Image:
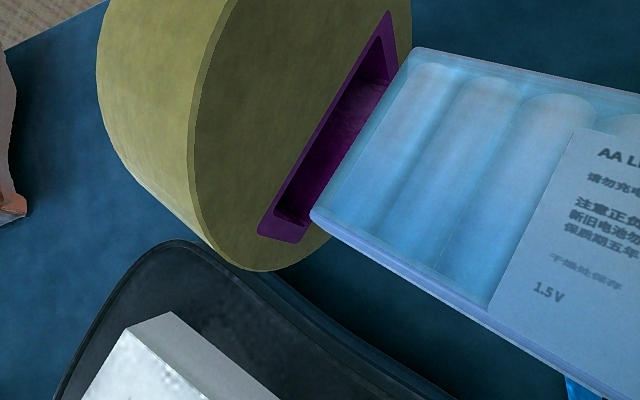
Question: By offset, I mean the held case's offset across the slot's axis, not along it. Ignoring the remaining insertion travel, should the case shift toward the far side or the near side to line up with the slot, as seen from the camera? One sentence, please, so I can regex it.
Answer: It should shift toward the far side.
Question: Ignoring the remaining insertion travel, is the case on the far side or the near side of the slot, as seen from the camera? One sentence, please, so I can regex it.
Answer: It is on the near side.
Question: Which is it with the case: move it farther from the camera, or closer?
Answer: Move it farther from the camera, 3.5 mm.
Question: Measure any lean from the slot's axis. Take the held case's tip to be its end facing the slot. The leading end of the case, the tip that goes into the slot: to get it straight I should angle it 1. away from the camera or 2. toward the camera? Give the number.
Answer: 1
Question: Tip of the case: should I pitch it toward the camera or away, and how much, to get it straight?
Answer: Away, 3.5°
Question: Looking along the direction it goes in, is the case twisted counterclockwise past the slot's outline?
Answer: No.
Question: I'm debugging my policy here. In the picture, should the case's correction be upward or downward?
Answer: Downward
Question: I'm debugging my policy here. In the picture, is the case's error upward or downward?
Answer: Upward
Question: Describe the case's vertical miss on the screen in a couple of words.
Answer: Too far up
